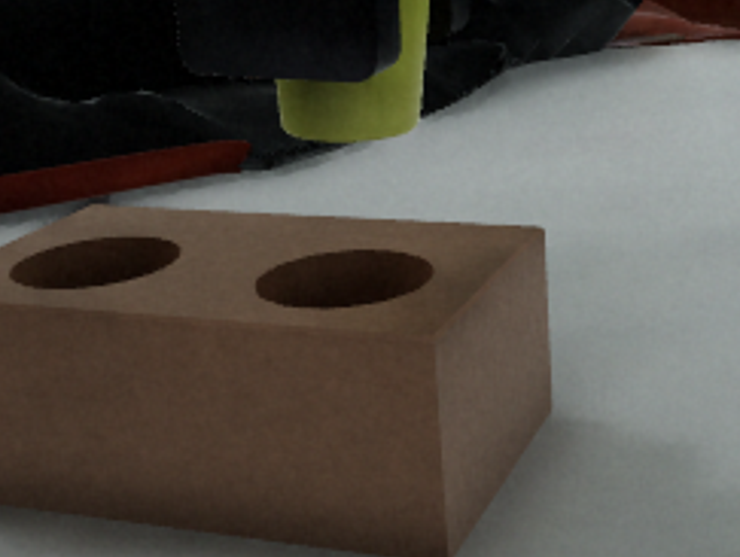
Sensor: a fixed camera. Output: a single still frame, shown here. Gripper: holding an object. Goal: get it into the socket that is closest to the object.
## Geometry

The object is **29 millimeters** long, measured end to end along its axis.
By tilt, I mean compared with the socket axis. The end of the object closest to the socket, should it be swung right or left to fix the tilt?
It should be swung right.
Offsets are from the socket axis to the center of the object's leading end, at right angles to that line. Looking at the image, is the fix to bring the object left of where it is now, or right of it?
The fix is to bring it left.
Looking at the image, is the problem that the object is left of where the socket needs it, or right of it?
It's right of it.
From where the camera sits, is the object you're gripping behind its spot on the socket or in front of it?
Behind
